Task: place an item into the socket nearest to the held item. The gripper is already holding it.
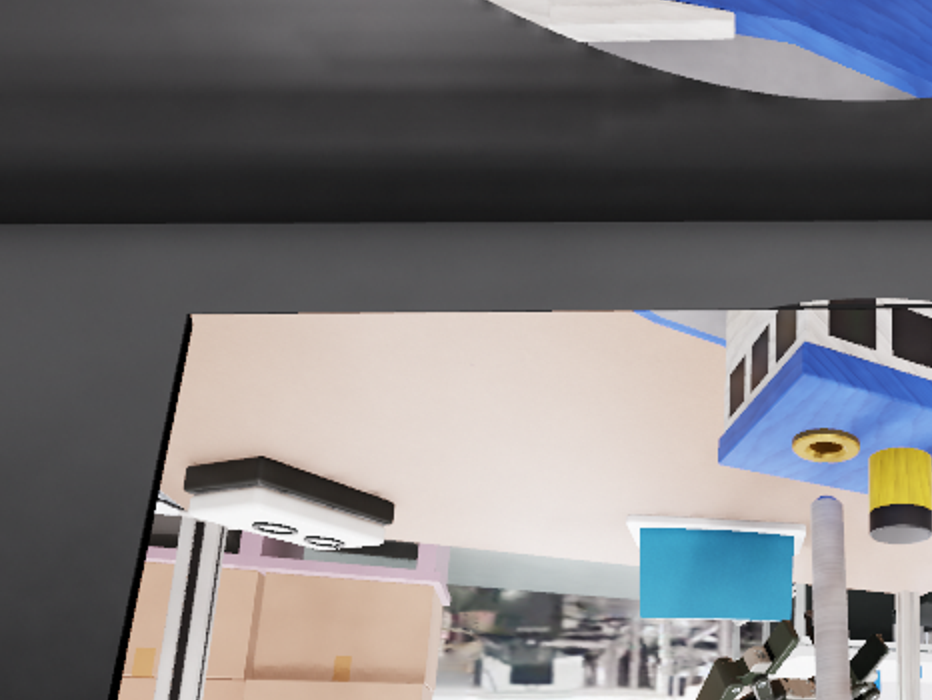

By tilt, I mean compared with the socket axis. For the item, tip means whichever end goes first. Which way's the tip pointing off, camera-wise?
Away from the camera.
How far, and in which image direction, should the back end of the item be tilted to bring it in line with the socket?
2° to the left
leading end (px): [826, 499]
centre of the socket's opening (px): [826, 450]
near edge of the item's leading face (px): [826, 492]
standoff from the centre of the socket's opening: 13.3 mm
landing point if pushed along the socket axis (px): [826, 447]
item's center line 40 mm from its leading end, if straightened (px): [825, 661]
